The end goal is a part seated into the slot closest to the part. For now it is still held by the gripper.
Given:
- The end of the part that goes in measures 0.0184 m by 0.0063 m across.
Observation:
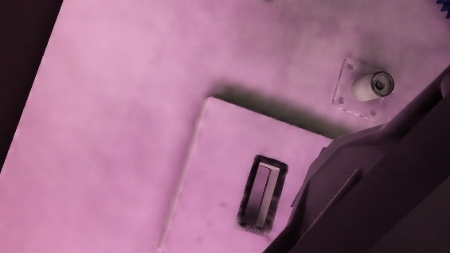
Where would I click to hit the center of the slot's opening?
(261, 194)
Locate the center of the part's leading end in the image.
(316, 182)
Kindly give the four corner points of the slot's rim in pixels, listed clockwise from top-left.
(259, 161), (281, 168), (263, 228), (241, 221)
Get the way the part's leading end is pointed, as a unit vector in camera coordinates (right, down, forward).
[-0.27, 0.07, 0.96]
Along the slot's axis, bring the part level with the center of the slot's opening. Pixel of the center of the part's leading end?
(275, 181)
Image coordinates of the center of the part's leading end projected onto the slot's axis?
(301, 197)
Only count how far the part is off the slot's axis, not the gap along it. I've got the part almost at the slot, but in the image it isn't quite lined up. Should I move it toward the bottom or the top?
bottom
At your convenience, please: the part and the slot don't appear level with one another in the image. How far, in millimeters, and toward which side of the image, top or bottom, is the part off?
Toward the top, 4.2 mm
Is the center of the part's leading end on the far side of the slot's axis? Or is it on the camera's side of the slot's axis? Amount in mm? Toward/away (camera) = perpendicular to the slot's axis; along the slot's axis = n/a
4.3 mm to the far side
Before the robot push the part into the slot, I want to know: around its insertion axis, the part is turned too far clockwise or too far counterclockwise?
Too far clockwise
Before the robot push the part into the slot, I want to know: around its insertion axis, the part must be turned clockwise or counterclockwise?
Counterclockwise
